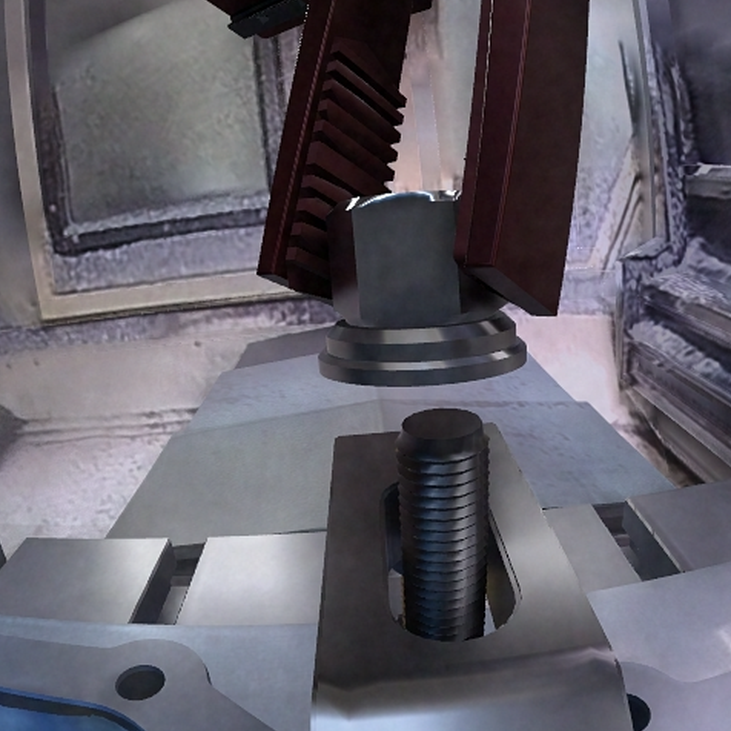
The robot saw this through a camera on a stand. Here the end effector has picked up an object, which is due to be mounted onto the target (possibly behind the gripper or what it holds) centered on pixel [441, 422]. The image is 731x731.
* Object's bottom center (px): (422, 362)
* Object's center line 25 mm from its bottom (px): (411, 198)
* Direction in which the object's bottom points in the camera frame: [0.09, 0.98, 0.17]
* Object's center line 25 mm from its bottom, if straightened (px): (410, 197)
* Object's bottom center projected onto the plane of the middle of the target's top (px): (425, 417)
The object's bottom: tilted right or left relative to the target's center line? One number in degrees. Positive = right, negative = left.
-0.2
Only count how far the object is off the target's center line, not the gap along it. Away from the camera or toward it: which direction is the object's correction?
Toward the camera.
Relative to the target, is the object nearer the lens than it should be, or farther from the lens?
Farther
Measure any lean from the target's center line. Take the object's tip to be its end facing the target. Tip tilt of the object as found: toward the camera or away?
As found, the tip is tilted 6.1° toward the camera.
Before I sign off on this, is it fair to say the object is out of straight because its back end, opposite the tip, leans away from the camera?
Yes
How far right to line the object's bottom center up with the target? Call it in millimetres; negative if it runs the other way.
2.5
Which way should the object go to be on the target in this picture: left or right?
right
